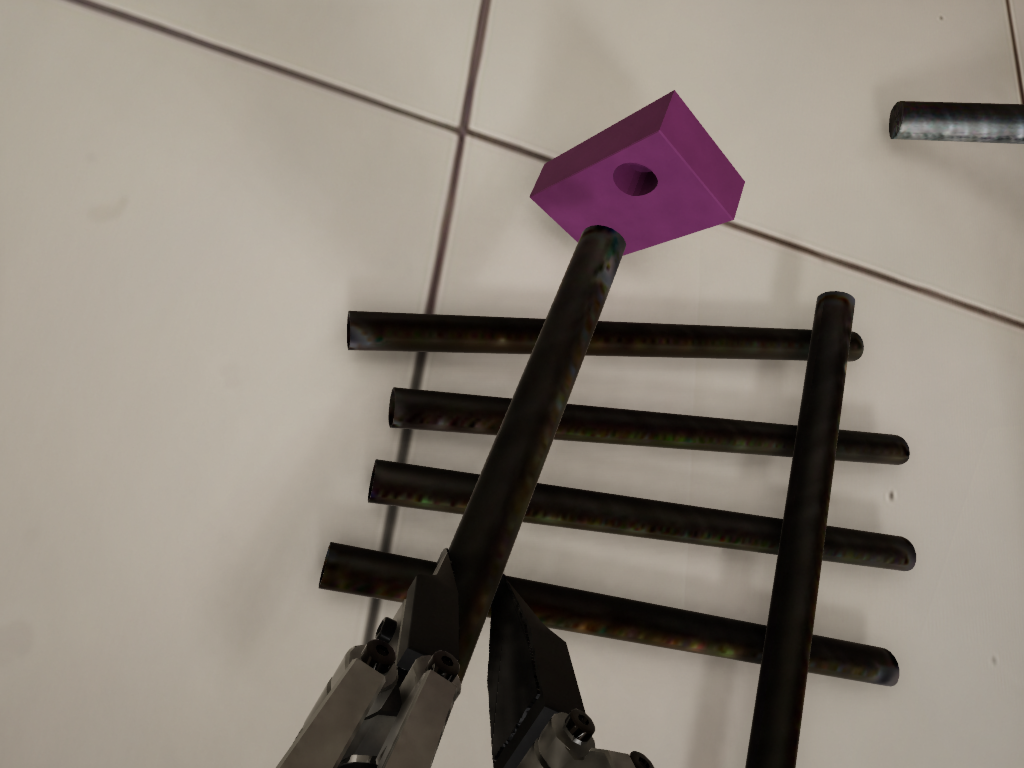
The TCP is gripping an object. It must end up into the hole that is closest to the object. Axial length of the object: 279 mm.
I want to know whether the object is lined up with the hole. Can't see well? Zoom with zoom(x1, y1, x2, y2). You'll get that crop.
zoom(500, 80, 770, 350)
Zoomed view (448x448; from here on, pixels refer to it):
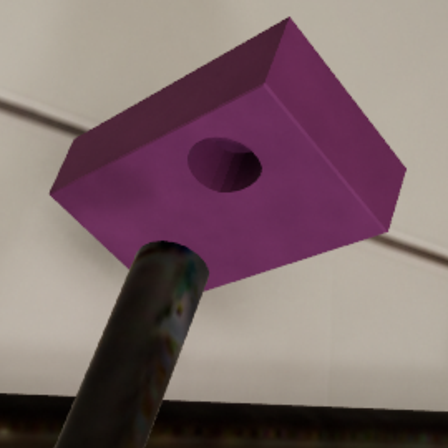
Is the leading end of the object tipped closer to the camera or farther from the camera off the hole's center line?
farther
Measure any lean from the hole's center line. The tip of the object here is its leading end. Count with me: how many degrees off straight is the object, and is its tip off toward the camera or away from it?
5 degrees, away from the camera.
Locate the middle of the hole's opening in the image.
x=224, y=166
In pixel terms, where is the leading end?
x=171, y=269
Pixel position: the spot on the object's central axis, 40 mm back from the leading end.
x=119, y=399
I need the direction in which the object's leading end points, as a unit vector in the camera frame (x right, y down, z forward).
[0.36, -0.83, 0.43]
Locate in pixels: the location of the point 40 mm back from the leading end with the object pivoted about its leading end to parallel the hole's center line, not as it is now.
x=117, y=407
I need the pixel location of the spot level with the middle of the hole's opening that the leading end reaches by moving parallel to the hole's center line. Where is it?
x=213, y=161
